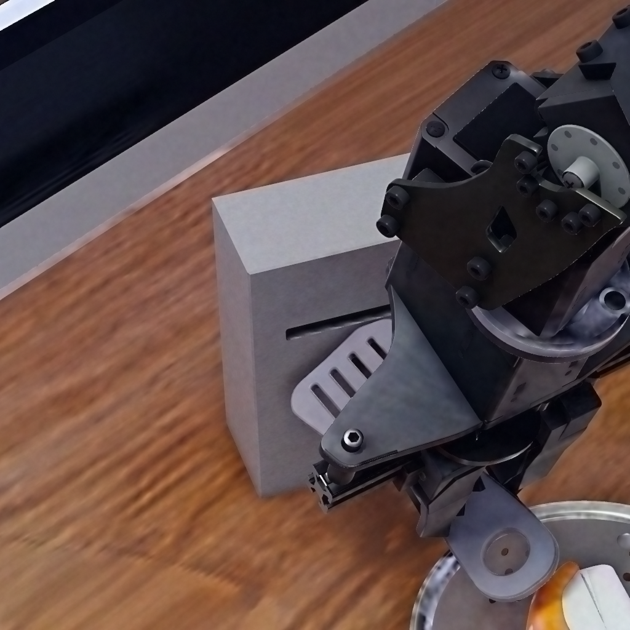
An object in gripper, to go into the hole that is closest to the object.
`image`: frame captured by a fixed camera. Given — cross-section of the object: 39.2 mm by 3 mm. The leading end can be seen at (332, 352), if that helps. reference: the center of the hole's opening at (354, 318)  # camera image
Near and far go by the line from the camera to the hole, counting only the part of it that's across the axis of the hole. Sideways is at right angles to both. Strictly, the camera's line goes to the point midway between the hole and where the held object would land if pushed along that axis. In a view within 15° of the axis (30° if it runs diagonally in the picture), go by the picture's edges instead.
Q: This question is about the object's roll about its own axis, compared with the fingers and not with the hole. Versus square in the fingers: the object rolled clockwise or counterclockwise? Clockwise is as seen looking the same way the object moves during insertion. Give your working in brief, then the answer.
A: Across its leading end, its midline runs from (296, 383) to (368, 322)
Square in the fingers, that would run from (291, 370) to (372, 334)
So it's rolled about 25° counterclockwise
Answer: Counterclockwise
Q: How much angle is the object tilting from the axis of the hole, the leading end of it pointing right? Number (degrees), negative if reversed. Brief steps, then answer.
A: Leading end at (332, 352)
50 mm back along its center line: (429, 463)
If it were straight, that would be at (393, 474)
The difference has a component of 37.0 px right
At about 3.73 px/mm, that's 37.0 / 3.73 = 9.9 mm
Its tail end leans asin(9.9 / 50) = 11° that way, so its leading end points left
Answer: -11
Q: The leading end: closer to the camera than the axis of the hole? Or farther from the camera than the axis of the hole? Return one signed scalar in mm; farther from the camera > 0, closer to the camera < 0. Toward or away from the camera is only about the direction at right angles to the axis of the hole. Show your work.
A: Leading end at (332, 352), hole at (354, 318)
Gap along the axis ≈ 2.8 mm
Pushed straight in, it lands at (329, 346)
Its miss has a component of 13.2 px farther from the camera
Scale that way ≈ 2.43 px/mm
Offset = 13.2 / 2.43 = 5.4 mm
Answer: 5.4
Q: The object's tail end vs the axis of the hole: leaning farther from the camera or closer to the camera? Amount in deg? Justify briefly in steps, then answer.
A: If it were straight, the object would be seen about 47° from end-on
It's seen about 52° from end-on
Its tail end leans 52 - 47 = 5° farther from the camera, so its leading end points closer to the camera
Answer: Farther, 5°
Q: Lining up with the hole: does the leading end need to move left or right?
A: Right
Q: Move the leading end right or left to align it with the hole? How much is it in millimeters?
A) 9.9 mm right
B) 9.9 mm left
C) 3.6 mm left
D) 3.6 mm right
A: A
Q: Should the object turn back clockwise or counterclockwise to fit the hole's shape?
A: clockwise
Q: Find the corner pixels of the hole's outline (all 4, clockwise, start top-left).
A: (285, 329), (421, 296), (421, 307), (286, 341)
